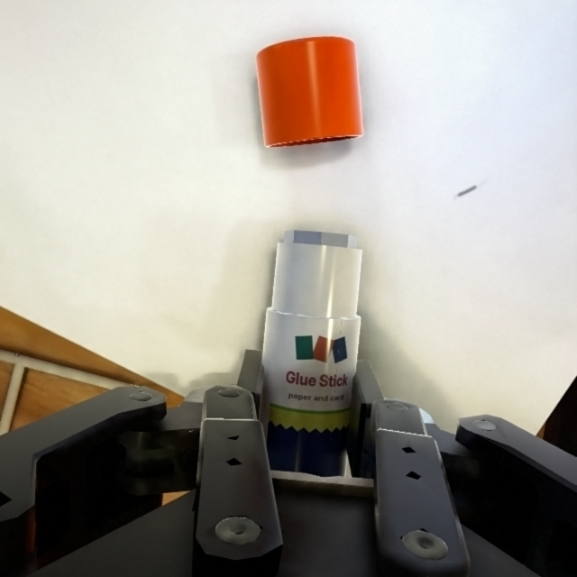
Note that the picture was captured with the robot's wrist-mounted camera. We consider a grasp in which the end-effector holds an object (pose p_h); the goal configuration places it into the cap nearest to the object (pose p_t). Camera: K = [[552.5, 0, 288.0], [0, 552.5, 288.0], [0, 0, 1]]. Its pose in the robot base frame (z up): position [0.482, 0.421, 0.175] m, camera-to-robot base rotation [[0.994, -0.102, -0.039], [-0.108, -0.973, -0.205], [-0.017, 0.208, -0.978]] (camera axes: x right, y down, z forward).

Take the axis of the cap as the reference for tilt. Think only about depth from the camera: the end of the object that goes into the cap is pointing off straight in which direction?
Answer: Away from the camera
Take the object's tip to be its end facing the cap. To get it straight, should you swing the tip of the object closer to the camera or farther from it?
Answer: closer
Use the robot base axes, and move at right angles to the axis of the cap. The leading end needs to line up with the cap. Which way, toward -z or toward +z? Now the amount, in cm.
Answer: Unclear from this view: somewhere between 1.30 cm -z and 0.70 cm +z. I'd look again from closer, or from another side.
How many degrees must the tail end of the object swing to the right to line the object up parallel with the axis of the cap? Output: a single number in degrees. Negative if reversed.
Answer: 11
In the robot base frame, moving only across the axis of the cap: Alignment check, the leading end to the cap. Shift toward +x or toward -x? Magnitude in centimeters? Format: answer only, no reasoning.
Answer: +x, 0.06 cm
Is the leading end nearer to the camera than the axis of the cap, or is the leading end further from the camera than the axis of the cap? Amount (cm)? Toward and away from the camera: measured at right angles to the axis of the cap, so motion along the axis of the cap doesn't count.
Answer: Can't tell exactly from this view: somewhere between 1.30 cm nearer and 1.20 cm further. I'd look again from closer, or from another side.
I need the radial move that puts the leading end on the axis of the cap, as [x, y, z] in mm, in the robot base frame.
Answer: [0.6, 0.0, -1.5]
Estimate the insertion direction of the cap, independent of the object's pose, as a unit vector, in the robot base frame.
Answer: [0.00, 1.00, 0.00]
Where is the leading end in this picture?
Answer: (320, 233)
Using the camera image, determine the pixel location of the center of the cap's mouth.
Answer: (313, 141)
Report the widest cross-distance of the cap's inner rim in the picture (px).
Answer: 91 px
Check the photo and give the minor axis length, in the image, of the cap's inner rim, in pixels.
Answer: 4 px
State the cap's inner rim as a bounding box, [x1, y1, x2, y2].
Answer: [269, 135, 359, 146]
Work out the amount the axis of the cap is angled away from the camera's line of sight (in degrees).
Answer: 87 deg
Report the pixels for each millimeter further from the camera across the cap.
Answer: 0.2
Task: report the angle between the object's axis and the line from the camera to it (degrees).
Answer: 87 deg
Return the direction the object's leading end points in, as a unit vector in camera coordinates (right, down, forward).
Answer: [0.09, -0.99, -0.05]
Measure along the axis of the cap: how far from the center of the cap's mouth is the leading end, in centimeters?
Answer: 2.59 cm
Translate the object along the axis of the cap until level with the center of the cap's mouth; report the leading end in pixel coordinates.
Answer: (312, 141)
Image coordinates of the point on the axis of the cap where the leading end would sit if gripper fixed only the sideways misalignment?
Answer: (322, 233)
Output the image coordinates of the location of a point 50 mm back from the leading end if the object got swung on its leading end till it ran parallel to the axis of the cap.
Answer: (336, 395)
